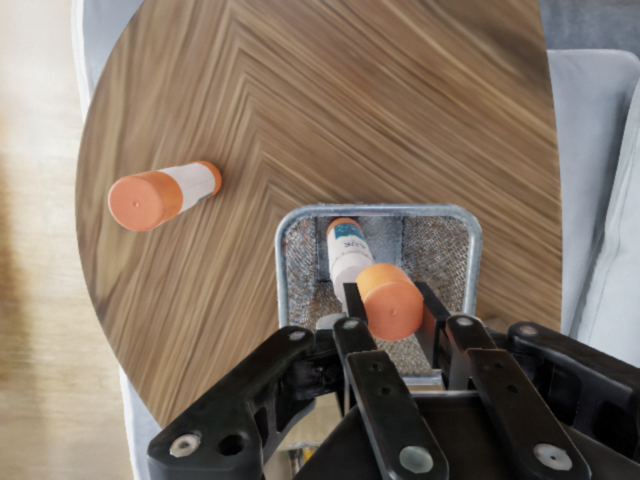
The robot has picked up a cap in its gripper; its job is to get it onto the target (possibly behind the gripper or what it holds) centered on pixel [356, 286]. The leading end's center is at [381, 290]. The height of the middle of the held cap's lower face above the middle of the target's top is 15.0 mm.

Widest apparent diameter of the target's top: 46 px
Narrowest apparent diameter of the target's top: 42 px
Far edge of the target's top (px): [363, 306]
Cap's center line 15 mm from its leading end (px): [388, 303]
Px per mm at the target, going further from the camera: 1.8
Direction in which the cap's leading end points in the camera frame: [-0.02, -0.22, 0.98]
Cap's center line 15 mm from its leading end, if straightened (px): [387, 305]
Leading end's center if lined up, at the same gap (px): [359, 299]
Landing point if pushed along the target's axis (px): [376, 278]
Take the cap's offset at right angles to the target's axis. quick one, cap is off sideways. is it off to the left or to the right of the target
to the right
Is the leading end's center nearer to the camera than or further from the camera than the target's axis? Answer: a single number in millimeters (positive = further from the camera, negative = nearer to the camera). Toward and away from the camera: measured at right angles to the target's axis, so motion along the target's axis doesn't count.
-1
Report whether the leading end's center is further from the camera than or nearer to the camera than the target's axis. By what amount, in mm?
1 mm nearer
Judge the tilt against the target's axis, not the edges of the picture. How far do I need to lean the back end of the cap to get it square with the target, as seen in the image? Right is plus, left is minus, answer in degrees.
-2.4°
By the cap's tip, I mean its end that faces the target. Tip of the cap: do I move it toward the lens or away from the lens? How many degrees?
Toward the lens, 3.5°
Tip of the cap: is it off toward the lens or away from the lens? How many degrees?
Away from the lens, 3.5°
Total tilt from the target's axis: 4.2 degrees
